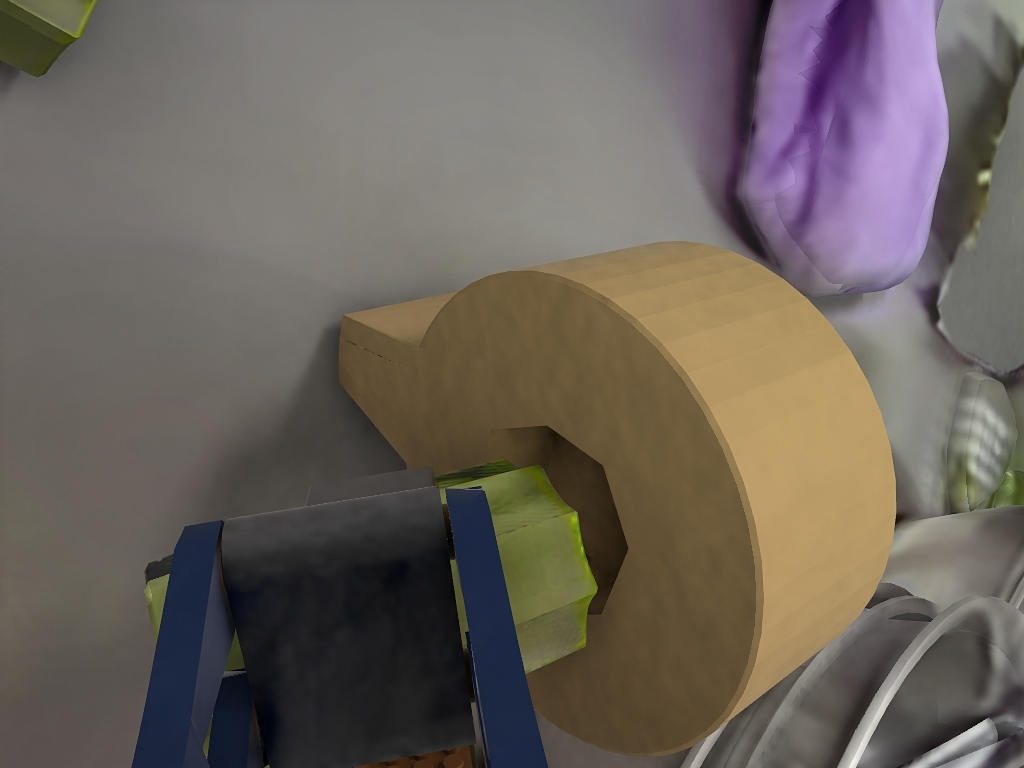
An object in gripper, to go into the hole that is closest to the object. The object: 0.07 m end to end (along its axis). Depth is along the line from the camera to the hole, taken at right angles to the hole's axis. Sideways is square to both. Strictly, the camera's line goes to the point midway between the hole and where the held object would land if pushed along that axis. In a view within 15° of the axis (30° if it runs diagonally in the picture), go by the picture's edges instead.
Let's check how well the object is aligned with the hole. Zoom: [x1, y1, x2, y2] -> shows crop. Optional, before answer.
[170, 138, 800, 768]
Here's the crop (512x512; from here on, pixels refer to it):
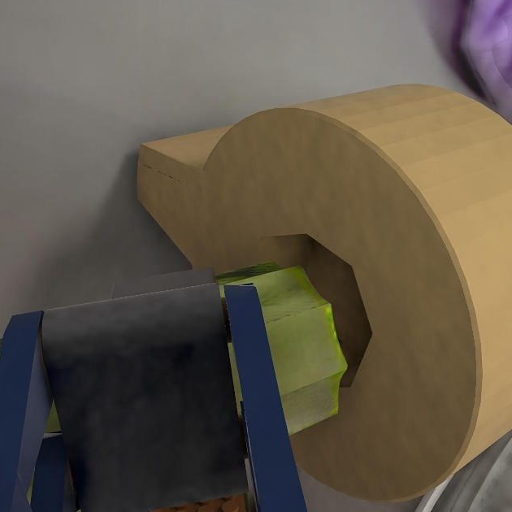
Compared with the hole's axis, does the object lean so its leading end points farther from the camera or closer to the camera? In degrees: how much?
16° closer
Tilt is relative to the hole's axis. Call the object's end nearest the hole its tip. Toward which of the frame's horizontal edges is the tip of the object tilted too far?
Toward the bottom edge
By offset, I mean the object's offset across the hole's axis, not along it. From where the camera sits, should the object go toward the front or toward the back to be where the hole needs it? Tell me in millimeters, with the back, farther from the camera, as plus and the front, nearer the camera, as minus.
+4.4 mm
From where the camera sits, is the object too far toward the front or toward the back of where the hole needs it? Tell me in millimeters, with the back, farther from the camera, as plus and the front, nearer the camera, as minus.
-4.4 mm
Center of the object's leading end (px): (308, 332)
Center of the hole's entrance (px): (306, 308)
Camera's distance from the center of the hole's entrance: 18.1 cm
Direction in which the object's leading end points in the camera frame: [0.90, -0.23, 0.37]
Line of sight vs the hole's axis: 52°
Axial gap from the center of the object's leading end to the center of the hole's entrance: 5.6 mm
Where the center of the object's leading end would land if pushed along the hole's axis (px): (325, 324)
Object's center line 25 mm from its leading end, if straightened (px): (224, 371)
